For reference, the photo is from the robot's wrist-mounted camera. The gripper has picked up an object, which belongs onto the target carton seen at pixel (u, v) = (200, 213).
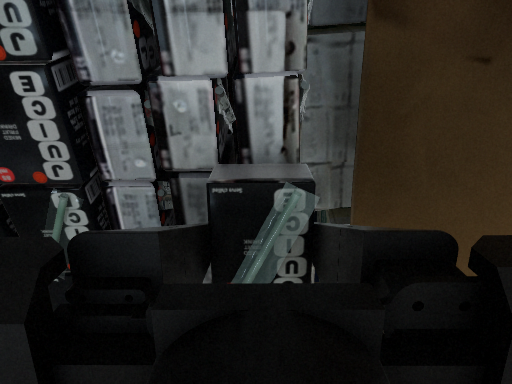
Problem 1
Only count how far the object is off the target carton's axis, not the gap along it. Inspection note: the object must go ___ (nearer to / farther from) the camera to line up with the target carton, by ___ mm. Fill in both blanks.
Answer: Farther from, 10 mm
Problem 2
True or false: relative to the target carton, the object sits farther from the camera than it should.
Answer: False
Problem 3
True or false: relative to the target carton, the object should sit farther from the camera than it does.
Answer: True
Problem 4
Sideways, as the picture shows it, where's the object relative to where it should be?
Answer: Too far right
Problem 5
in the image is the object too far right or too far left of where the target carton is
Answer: too far right
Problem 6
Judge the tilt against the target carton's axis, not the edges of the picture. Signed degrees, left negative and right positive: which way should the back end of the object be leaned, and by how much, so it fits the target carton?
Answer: +1.8°
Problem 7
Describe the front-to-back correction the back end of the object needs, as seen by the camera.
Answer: Leaning away from the camera
